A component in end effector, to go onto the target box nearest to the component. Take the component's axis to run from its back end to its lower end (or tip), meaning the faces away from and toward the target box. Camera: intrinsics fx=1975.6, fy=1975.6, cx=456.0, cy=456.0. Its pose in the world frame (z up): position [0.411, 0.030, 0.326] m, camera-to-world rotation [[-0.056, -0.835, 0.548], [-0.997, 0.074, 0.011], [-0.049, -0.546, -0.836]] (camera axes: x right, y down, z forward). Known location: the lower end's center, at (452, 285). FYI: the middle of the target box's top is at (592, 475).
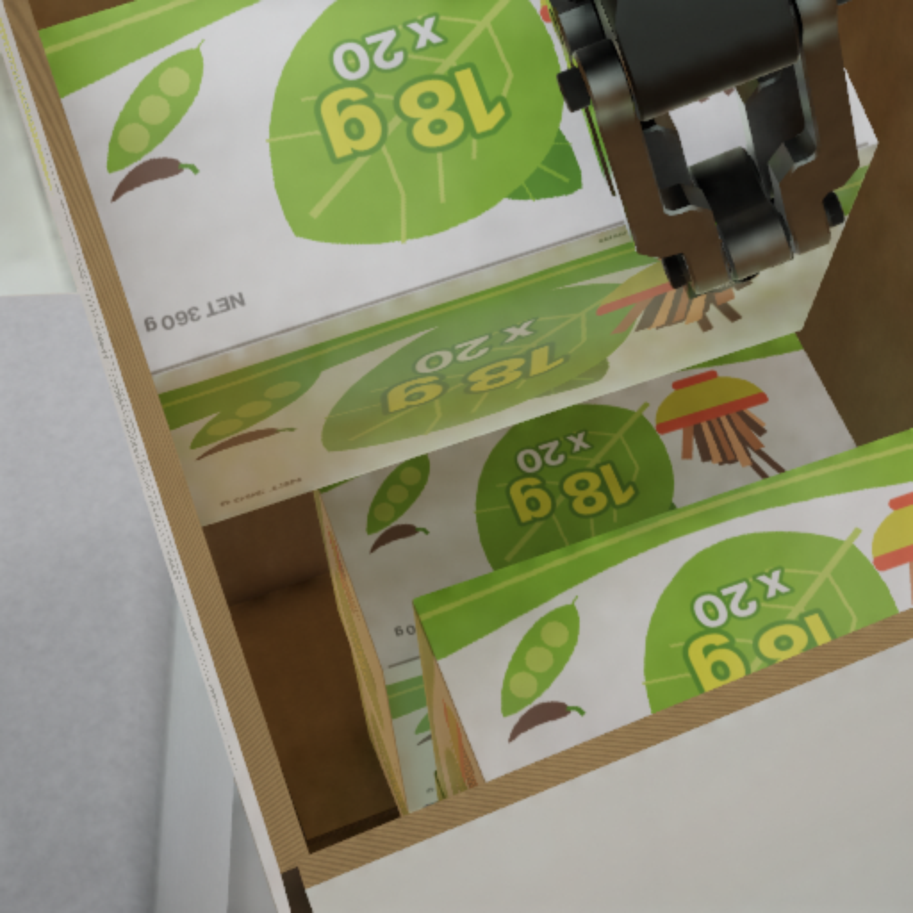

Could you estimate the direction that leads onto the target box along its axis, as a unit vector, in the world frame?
[0.00, 0.00, -1.00]
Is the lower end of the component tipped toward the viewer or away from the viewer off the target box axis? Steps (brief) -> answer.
If it were straight, the component would be seen about 38° from end-on
It's seen about 23° from end-on
Its back end leans 38 - 23 = 15° toward the viewer, so its lower end points away from the viewer
=> away
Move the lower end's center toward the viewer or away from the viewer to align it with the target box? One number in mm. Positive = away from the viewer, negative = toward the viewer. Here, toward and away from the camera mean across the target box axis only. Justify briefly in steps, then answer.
Lower end at (452, 285), target box at (592, 475)
Gap along the axis ≈ 94.5 mm
Pushed straight on, it lands at (470, 507)
Its miss has a component of 27.8 px toward the viewer
Scale that way ≈ 3.2 px/mm
Offset = 27.8 / 3.2 = 8.7 mm
=> 8.7
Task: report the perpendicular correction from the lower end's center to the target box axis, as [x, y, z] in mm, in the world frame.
[7.1, -32.7, 0.0]
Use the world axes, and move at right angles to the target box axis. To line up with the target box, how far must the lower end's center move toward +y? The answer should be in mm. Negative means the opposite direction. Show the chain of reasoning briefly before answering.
Move to the right ≈ 32.3 mm, along [-0.05, -1.00, 0.00]
Move away from the viewer ≈ 8.7 mm, along [1.00, -0.05, 0.00]
y: 32.3 × -1.0 + 8.7 × -0.05 = -32.7 mm
=> -32.7
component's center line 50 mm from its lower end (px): (447, 188)
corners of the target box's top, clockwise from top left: (302, 445), (780, 300), (892, 506), (381, 670)
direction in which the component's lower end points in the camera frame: [0.02, 0.30, 0.95]
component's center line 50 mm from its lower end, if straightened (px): (439, 133)
